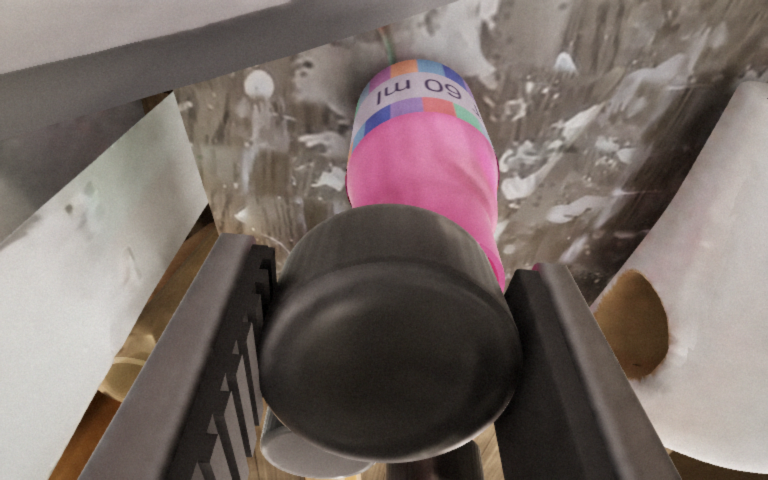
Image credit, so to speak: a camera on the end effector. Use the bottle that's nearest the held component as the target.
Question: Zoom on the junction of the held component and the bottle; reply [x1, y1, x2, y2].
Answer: [170, 40, 570, 440]
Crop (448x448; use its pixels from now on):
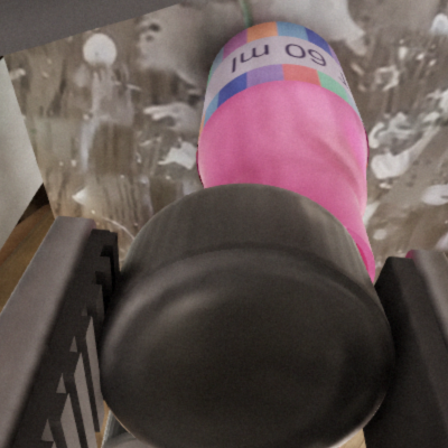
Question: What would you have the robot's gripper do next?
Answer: Tilt the held component's rear end 2° left and 12° away from the camera, pivoting on its leading end. Shift the held component 8 mm right and 8 mm away from the camera. Then guide it straight on.
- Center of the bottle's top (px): (293, 278)
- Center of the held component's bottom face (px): (243, 293)
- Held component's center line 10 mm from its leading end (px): (244, 339)
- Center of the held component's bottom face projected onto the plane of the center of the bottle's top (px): (243, 245)
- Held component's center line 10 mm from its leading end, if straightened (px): (242, 350)
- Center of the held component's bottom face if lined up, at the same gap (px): (298, 326)
